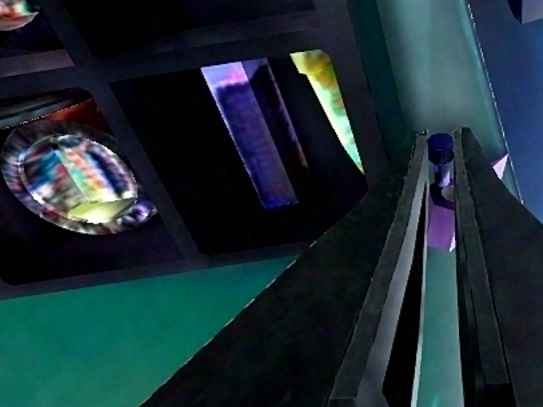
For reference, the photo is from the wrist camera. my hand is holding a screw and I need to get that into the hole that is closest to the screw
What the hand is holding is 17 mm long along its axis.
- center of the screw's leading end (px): (441, 182)
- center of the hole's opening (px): (451, 192)
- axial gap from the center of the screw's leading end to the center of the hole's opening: 2 mm
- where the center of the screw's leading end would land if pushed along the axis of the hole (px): (440, 187)
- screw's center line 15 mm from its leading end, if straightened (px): (450, 143)
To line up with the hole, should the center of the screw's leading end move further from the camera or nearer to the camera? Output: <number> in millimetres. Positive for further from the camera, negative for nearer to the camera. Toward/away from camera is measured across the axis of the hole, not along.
-1
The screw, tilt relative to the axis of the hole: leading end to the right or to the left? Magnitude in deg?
right, 10 deg
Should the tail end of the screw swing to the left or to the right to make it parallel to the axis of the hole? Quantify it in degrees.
right, 10 deg
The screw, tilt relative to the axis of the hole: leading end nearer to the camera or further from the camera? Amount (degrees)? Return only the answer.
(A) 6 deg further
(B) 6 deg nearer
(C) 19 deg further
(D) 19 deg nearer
A
